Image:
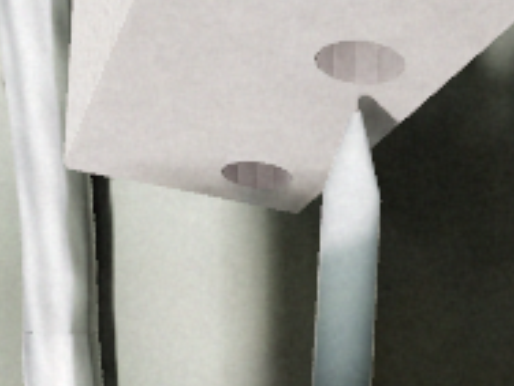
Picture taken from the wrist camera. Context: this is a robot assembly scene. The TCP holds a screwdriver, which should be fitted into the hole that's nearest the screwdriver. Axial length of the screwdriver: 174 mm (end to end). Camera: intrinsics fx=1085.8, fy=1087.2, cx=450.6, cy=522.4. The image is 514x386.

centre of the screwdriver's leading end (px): (355, 114)
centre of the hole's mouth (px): (360, 63)
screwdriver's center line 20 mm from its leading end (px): (346, 323)
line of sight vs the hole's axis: 64 deg
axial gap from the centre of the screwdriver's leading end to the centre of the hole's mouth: 0.31 cm
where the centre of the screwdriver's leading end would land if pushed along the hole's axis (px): (357, 81)
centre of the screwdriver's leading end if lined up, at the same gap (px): (359, 97)

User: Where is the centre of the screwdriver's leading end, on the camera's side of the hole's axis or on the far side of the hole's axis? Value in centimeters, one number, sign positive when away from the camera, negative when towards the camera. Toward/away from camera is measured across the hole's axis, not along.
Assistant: +0.35

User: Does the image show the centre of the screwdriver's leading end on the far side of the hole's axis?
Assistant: yes

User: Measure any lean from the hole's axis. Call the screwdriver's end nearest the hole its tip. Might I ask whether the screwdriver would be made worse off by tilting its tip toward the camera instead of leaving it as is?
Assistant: No

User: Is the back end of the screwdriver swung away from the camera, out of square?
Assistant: No
